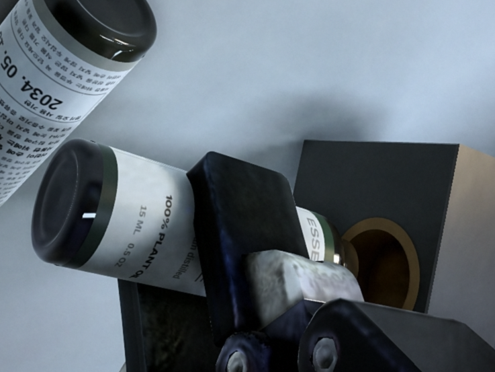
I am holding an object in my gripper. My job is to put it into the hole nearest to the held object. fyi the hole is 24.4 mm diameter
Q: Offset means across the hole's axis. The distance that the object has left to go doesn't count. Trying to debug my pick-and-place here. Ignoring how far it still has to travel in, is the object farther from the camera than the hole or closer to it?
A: Farther

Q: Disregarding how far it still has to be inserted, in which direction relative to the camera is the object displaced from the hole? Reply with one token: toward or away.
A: away

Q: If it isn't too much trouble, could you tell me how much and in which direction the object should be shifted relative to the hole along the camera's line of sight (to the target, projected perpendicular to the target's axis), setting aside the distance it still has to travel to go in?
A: 4.3 mm toward the camera

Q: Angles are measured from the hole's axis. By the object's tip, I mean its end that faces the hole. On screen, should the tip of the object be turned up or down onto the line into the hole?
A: up

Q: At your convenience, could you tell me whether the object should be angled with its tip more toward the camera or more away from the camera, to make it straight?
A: Away

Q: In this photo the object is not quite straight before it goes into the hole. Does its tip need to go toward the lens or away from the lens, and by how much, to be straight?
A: Away from the lens, 2°
